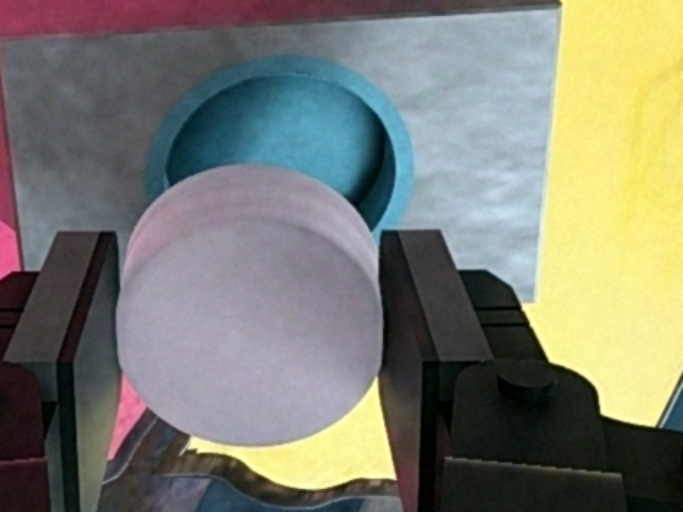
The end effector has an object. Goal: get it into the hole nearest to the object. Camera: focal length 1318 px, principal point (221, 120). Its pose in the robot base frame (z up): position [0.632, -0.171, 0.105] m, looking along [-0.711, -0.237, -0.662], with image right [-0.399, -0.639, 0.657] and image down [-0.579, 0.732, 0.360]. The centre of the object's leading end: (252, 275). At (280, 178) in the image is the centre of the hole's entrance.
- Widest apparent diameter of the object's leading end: 255 px
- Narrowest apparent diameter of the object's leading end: 214 px
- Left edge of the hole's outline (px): (166, 199)
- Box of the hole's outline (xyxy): [165, 73, 396, 275]
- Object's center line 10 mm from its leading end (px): (249, 321)
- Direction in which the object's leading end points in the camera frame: [0.05, -0.45, 0.89]
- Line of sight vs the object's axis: 33°
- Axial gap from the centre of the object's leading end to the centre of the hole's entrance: 26.6 mm
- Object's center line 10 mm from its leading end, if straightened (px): (259, 321)
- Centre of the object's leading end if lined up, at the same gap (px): (302, 279)
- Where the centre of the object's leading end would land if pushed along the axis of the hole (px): (236, 174)
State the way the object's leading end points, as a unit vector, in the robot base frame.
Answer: [-0.40, -0.57, -0.72]
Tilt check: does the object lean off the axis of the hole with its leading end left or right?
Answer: Right
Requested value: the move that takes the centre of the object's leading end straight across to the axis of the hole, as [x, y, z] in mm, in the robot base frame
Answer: [-3.5, -3.8, 4.0]
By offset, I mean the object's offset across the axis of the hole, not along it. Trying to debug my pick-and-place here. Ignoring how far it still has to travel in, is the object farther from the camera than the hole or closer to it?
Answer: Closer
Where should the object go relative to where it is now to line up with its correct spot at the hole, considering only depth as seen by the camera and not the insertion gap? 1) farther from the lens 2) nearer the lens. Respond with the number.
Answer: 1
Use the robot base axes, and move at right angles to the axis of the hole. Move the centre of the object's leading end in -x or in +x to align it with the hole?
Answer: -x
